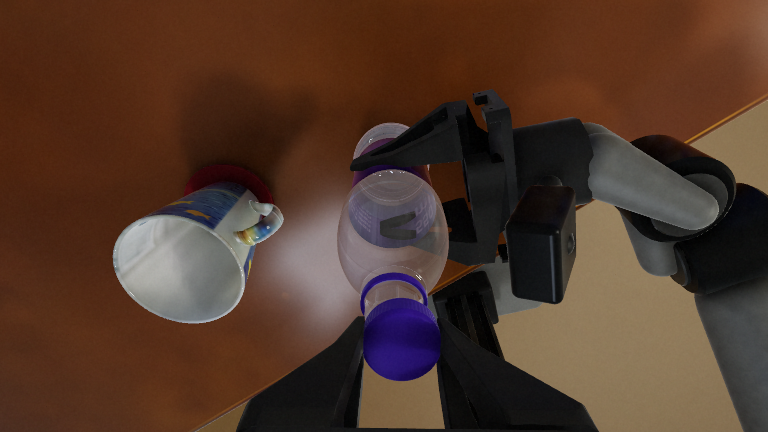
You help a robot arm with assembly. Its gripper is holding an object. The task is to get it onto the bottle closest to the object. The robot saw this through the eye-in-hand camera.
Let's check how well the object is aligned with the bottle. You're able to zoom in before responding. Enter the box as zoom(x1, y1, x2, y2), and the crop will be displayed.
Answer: zoom(320, 270, 460, 410)
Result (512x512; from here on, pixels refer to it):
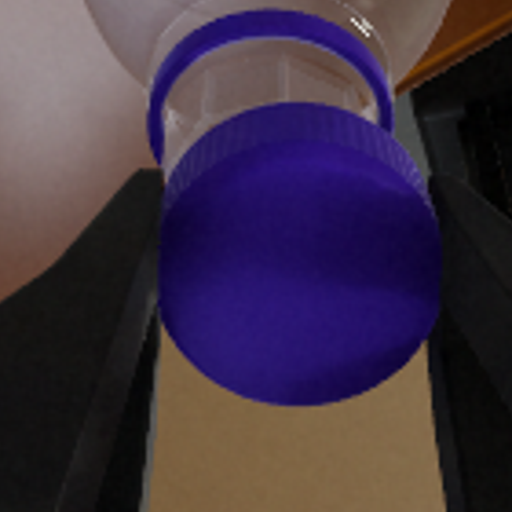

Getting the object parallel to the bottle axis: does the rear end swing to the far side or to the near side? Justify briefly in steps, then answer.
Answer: If it were straight, the object would be seen about 42° from end-on
It's seen about 31° from end-on
Its rear end leans 42 - 31 = 11° to the near side, so its leading end points to the far side
Answer: Far side
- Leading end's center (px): [295, 225]
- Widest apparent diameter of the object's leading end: 274 px
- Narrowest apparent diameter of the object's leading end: 244 px
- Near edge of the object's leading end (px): [291, 100]
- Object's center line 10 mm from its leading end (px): [299, 278]
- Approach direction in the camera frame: [0.01, -0.44, 0.90]
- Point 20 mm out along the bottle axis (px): [273, 320]
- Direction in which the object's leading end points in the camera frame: [0.00, -0.25, 0.97]
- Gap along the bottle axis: 6.6 mm
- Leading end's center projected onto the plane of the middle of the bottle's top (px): [293, 184]
